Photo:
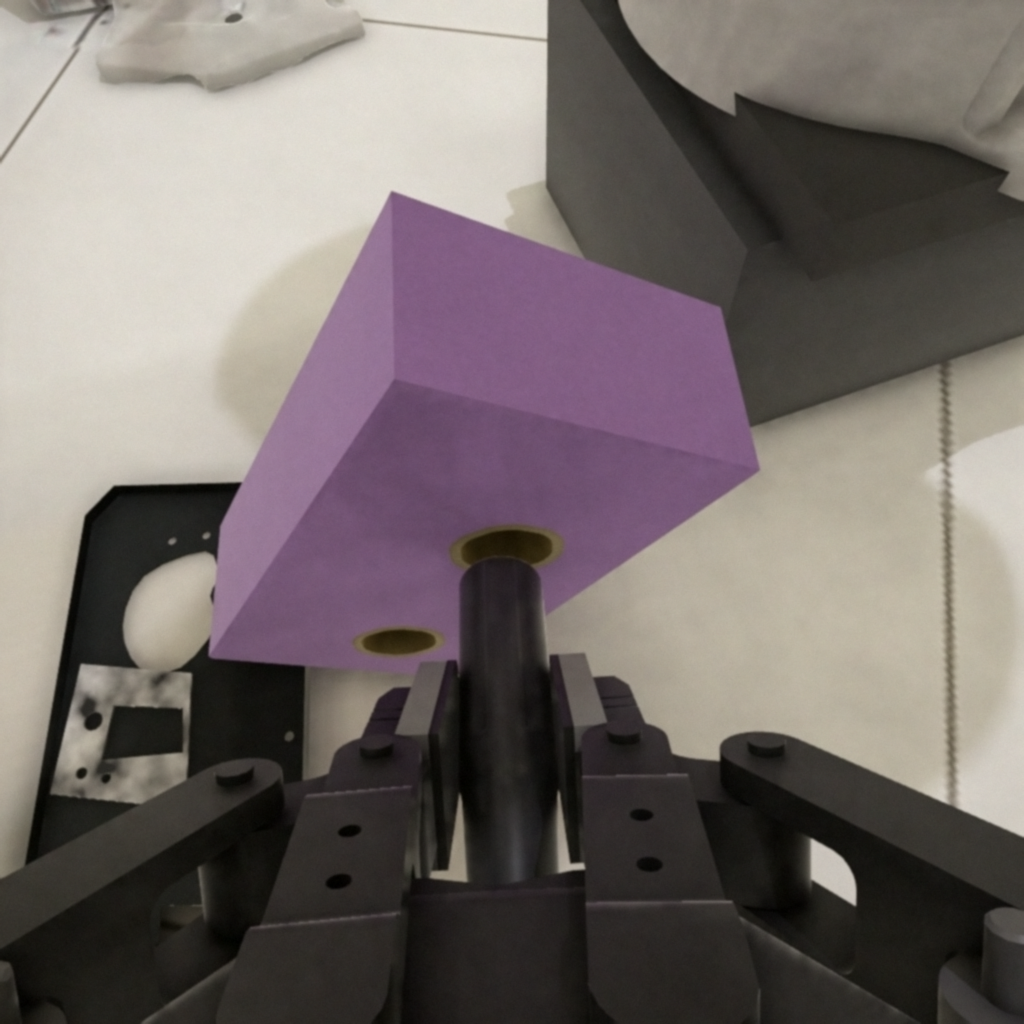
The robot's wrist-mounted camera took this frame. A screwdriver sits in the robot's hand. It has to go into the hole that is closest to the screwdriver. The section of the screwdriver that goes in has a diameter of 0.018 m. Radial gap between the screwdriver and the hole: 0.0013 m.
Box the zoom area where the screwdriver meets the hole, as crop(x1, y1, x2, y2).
crop(300, 370, 740, 810)
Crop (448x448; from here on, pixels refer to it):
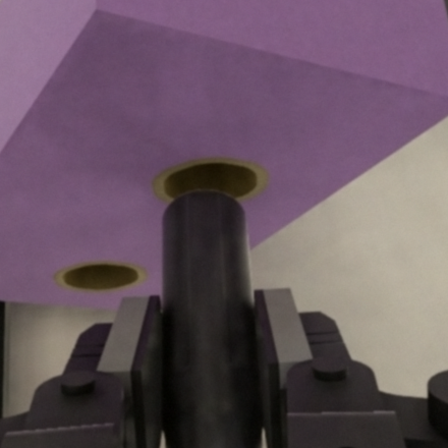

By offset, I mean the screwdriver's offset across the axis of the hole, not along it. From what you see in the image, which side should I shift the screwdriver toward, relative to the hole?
The right

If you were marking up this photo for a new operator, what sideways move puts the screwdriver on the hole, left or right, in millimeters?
Right, 1.9 mm

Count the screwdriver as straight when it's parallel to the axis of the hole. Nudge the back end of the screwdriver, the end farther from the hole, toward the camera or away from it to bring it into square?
Away from it

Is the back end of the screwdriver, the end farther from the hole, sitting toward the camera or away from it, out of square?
Toward the camera

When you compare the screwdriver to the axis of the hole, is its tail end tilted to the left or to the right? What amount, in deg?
Left, 1°

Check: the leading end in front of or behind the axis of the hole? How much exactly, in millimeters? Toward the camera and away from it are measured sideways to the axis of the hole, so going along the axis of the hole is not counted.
Behind, 0.1 mm
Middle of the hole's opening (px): [210, 184]
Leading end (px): [203, 208]
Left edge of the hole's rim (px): [162, 188]
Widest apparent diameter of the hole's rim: 94 px
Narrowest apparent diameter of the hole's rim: 40 px
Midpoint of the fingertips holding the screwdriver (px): [210, 356]
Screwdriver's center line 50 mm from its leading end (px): [213, 434]
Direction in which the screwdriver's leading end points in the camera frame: [-0.04, -0.73, 0.69]
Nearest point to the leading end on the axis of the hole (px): [212, 208]
